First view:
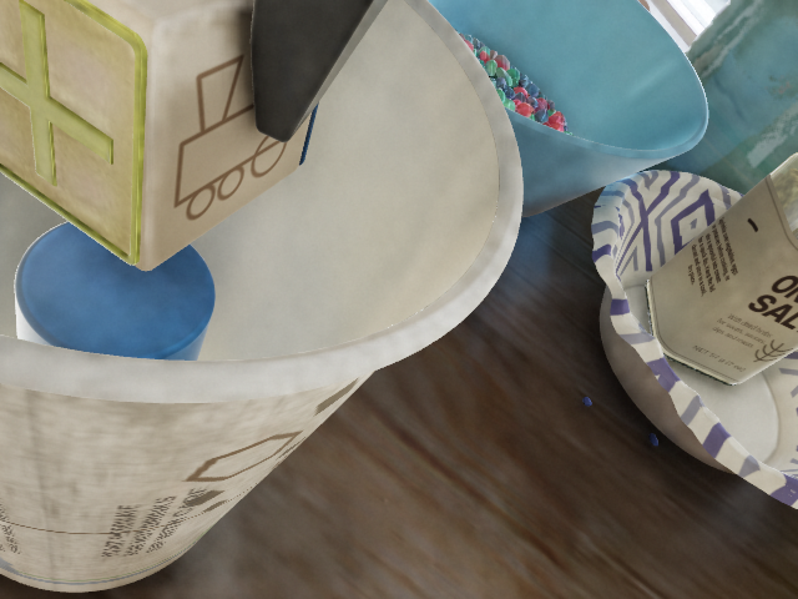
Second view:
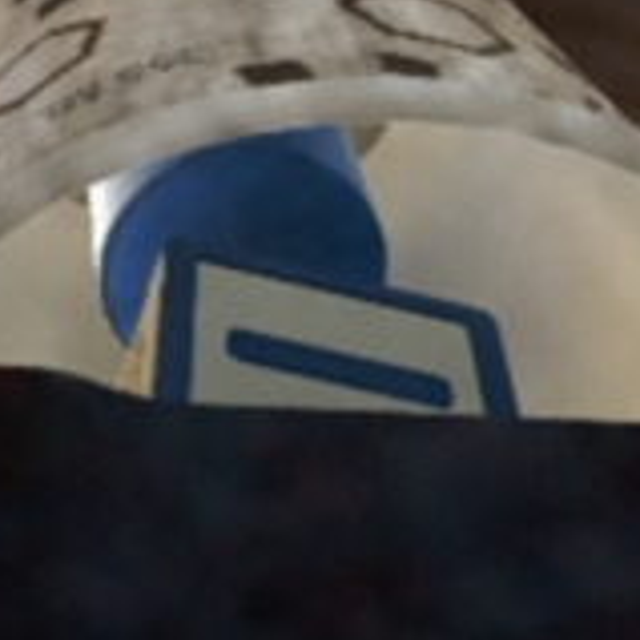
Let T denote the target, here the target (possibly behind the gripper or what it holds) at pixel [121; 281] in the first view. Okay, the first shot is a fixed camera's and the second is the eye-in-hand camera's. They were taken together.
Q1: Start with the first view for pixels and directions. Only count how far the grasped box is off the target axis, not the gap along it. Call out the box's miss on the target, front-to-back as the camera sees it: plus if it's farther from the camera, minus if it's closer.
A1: +1.7 mm
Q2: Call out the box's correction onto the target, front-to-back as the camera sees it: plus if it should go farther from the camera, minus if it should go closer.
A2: -1.7 mm
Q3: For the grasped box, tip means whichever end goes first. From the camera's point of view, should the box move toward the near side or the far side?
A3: Toward the near side.
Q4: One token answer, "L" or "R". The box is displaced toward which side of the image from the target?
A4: R
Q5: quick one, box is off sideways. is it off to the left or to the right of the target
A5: to the right
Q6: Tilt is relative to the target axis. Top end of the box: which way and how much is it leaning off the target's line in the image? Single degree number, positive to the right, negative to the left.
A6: -6°
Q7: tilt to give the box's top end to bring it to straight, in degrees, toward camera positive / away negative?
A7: +2°
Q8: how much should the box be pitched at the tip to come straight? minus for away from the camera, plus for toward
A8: -2°
